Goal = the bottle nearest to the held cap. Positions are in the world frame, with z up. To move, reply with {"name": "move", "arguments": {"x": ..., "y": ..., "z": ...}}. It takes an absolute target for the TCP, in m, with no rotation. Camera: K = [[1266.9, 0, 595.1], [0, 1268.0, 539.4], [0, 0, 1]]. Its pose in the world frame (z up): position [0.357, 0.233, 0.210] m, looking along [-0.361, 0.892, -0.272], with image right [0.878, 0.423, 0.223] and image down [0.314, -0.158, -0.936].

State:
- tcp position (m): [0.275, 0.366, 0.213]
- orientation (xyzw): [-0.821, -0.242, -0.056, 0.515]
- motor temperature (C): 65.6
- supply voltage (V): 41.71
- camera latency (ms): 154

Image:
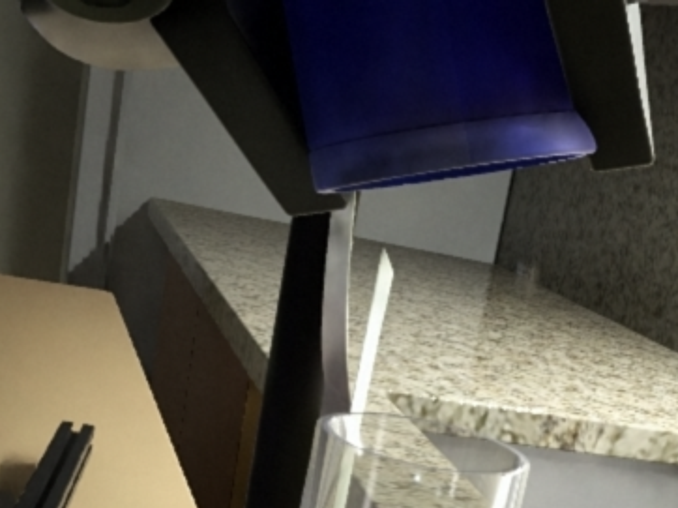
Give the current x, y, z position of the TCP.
[0.275, 0.366, 0.213]
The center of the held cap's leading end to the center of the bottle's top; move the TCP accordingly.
{"name": "move", "arguments": {"x": 0.276, "y": 0.369, "z": 0.182}}
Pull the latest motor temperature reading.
65.6 C
